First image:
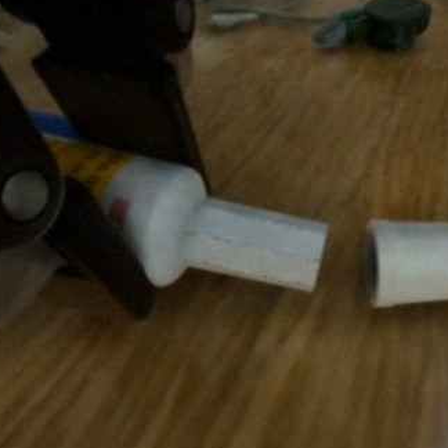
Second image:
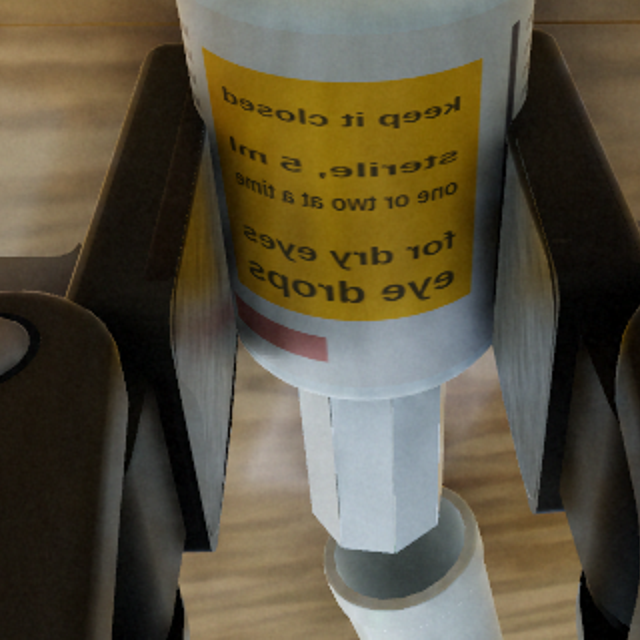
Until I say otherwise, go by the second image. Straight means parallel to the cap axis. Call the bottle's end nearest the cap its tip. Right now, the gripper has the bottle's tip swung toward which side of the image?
Left
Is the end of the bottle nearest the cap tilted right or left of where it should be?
left
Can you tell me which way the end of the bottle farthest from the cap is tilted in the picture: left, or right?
Right
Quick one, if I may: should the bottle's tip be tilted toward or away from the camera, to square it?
Toward
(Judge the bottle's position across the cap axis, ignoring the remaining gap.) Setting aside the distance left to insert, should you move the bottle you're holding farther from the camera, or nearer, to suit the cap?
Farther
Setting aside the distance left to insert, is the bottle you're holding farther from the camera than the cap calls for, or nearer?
Nearer
